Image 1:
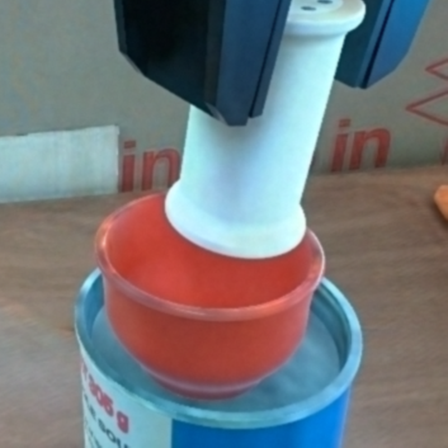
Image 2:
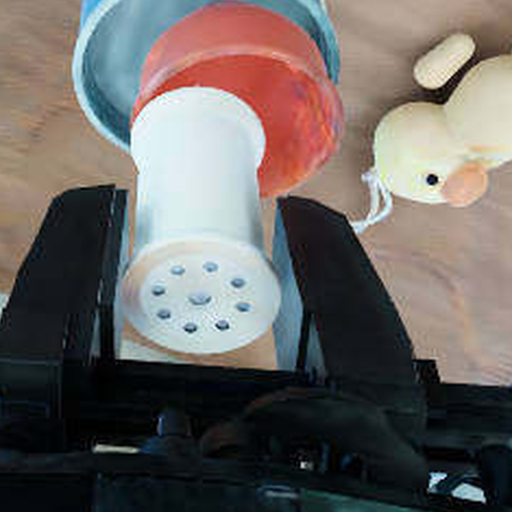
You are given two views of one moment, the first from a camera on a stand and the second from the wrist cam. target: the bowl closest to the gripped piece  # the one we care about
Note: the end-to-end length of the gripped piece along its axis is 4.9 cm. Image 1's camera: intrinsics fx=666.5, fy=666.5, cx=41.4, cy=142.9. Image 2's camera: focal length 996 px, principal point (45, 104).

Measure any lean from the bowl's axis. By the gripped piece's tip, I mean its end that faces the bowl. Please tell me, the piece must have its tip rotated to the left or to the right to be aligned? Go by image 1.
To the right.
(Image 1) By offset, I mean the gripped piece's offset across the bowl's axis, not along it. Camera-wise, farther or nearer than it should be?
Farther
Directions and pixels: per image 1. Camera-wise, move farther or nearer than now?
Nearer
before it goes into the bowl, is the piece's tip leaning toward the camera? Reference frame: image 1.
no
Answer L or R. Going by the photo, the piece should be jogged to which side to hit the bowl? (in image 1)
L
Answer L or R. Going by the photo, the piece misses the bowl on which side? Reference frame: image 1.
R
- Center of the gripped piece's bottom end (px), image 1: (233, 215)
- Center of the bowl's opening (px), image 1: (205, 242)
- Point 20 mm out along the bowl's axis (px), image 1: (209, 157)
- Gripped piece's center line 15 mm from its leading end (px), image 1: (245, 156)
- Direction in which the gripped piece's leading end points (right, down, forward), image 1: [-0.02, 0.87, 0.50]
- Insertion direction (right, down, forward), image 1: [0.06, 0.90, 0.42]
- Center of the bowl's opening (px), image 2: (235, 131)
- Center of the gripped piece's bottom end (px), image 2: (196, 141)
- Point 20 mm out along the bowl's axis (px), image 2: (241, 195)
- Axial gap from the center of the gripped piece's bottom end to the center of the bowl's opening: 0.30 cm
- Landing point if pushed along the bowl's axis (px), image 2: (196, 132)
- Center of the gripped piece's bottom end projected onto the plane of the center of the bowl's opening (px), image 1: (232, 227)
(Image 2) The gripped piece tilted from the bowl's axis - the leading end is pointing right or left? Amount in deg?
1° right
